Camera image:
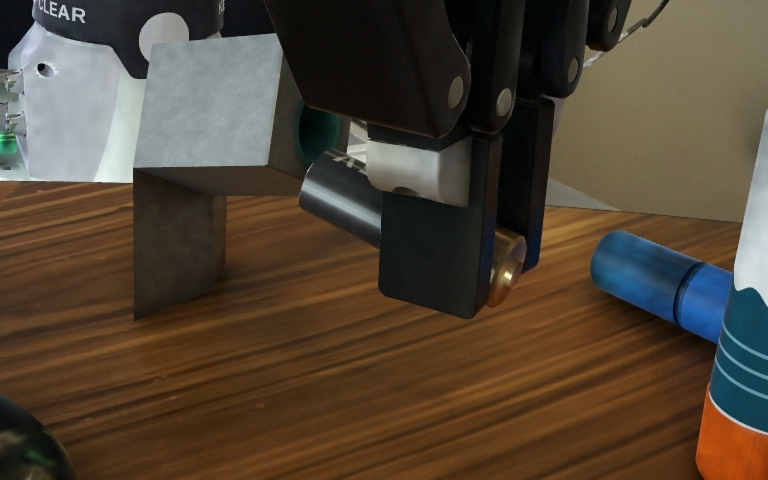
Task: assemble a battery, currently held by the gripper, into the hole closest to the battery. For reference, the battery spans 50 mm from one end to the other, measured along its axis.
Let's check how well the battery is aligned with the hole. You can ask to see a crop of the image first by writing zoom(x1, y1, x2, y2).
zoom(150, 0, 530, 380)
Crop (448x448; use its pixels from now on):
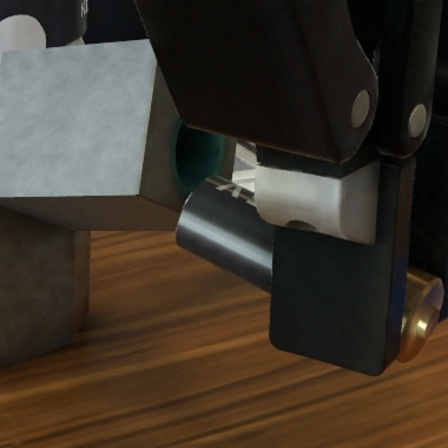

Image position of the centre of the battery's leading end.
(196, 210)

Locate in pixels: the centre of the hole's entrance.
(197, 148)

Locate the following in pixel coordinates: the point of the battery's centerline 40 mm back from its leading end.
(384, 300)

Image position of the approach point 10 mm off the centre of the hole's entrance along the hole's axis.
(242, 146)

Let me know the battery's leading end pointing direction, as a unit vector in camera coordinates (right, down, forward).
[-0.83, -0.41, 0.39]

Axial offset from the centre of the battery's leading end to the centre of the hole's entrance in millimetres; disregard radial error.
5.2 mm

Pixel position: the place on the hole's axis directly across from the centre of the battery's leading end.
(220, 147)

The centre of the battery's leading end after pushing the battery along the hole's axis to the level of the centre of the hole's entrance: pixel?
(173, 210)

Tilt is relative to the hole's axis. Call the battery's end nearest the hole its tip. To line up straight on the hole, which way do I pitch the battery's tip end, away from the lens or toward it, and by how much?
Away from the lens, 6°

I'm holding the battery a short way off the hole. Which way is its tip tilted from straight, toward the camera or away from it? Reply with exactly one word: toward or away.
toward

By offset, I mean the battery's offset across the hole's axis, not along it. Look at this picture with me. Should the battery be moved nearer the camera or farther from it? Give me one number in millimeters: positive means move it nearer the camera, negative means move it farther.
-8.3 mm

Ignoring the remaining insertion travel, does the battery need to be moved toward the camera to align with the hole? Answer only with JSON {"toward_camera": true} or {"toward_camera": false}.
{"toward_camera": false}

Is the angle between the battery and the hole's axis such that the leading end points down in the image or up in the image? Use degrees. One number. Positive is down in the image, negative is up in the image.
-23

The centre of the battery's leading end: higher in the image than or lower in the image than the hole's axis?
lower

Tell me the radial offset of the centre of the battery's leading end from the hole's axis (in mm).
14.0 mm
